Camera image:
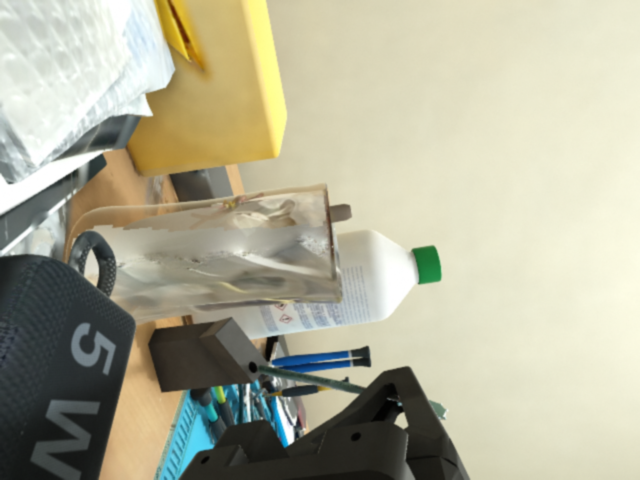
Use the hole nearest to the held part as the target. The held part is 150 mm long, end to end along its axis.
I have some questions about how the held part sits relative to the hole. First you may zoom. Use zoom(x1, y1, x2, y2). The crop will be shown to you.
zoom(230, 320, 330, 420)
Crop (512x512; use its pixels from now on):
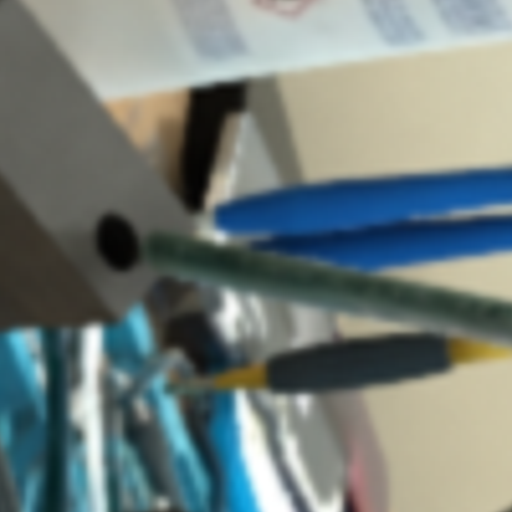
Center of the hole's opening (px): (117, 242)
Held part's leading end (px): (151, 249)
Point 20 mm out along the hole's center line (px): (201, 233)
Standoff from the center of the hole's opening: 1.6 mm
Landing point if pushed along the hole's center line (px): (145, 250)
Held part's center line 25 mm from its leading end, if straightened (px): (260, 240)
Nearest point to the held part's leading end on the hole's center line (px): (123, 241)
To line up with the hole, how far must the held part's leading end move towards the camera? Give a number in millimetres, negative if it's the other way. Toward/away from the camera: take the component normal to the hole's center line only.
4.3
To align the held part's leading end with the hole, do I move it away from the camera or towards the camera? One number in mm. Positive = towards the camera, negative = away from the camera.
4.3
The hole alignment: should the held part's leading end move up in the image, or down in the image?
Up
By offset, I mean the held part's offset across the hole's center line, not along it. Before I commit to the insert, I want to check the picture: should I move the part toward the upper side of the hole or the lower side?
Move it toward the upper side in the picture.
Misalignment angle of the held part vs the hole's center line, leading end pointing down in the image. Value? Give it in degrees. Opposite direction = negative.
-9
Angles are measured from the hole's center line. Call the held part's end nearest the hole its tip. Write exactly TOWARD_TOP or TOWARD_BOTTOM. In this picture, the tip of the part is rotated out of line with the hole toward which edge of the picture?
TOWARD_TOP
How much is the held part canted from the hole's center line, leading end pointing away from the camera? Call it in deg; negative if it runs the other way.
3
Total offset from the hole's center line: 4.5 mm
